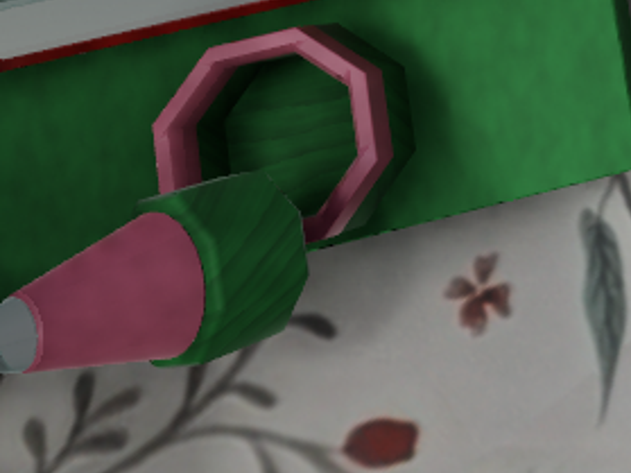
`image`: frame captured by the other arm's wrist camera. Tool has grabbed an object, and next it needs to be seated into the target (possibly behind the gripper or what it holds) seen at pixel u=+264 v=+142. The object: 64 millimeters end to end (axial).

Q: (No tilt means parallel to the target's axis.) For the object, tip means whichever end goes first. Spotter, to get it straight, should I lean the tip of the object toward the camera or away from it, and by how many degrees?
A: Away from the camera, 24.6°

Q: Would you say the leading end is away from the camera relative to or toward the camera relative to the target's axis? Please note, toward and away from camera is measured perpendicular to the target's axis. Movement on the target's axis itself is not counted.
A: Toward

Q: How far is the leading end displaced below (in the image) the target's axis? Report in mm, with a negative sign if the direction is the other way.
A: 14.7

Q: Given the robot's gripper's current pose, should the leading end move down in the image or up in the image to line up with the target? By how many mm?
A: Up, 14.7 mm

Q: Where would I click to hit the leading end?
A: (258, 250)

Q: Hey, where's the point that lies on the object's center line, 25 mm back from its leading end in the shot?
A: (38, 326)

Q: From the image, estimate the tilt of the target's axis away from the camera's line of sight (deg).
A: 34.7°

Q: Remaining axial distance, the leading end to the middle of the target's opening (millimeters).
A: 11.4 mm

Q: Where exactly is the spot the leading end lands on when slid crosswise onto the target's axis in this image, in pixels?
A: (207, 155)

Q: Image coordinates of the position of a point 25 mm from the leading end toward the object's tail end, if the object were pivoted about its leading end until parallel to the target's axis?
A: (110, 301)

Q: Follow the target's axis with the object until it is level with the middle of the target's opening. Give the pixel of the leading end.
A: (312, 231)

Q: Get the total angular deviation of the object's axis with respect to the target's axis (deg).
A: 24.6°
